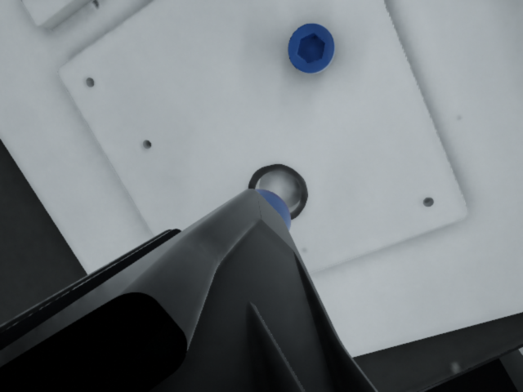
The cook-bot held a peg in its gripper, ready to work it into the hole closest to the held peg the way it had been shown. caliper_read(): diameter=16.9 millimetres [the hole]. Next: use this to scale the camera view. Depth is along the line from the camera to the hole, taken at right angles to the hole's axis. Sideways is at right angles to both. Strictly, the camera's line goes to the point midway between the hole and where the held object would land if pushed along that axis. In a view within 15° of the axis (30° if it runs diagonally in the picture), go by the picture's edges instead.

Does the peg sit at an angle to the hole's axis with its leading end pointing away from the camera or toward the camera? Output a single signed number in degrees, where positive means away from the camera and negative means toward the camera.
+3
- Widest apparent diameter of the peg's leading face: 62 px
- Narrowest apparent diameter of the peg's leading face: 58 px
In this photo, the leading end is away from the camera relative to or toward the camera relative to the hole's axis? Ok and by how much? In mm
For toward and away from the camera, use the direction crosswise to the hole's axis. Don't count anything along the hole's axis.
Toward, 5.6 mm
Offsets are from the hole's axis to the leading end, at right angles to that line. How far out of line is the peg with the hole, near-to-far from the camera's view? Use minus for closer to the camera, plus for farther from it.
-5.6 mm
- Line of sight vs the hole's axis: 19 degrees
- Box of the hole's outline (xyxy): [255, 170, 301, 215]
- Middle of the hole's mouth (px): [277, 193]
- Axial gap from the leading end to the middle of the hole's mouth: 39.9 mm
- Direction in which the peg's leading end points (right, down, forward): [0.22, -0.23, 0.95]
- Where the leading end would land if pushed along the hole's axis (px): [282, 179]
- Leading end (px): [260, 219]
